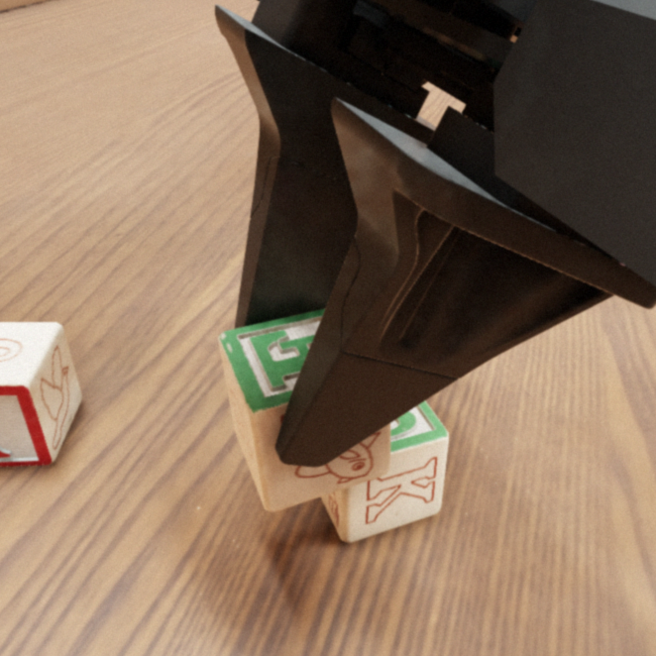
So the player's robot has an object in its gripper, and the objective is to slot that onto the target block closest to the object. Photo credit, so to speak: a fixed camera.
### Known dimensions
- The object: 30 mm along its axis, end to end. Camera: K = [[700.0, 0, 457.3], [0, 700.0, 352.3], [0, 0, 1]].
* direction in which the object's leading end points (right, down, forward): [-0.05, 0.80, 0.60]

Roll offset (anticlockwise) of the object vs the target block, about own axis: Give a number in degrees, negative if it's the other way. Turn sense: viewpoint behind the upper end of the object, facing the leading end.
0
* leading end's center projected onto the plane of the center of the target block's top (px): (311, 458)
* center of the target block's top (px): (376, 413)
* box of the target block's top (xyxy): [304, 370, 453, 466]
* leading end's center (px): (311, 451)
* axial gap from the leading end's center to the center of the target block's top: 2.3 mm

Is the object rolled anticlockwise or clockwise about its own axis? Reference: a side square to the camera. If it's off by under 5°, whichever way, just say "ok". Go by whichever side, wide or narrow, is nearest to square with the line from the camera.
anticlockwise

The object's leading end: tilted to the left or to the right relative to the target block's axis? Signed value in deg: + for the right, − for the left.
2

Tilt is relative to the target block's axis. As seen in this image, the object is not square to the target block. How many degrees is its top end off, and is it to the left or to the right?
2 degrees, to the left

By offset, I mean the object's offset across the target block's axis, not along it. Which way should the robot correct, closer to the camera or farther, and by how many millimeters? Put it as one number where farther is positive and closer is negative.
+16.3 mm

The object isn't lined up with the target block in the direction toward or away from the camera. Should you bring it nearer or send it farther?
Farther
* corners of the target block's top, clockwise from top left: (304, 393), (405, 370), (453, 435), (343, 466)
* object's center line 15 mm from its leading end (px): (306, 404)
